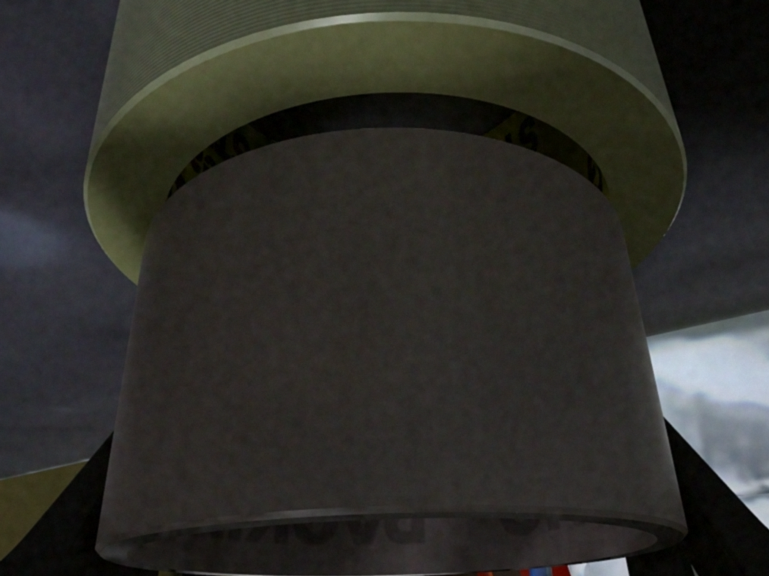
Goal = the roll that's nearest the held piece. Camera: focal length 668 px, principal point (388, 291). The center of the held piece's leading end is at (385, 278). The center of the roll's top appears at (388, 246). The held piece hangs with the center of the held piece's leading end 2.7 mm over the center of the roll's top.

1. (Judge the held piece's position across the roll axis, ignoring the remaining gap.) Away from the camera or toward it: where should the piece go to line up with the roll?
Toward it
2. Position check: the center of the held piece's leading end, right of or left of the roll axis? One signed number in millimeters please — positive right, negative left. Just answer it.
-0.8
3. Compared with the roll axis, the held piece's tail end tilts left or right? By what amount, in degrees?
1 degree left
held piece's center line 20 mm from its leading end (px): (387, 381)
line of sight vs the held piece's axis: 62 degrees
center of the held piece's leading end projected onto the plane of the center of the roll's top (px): (384, 265)
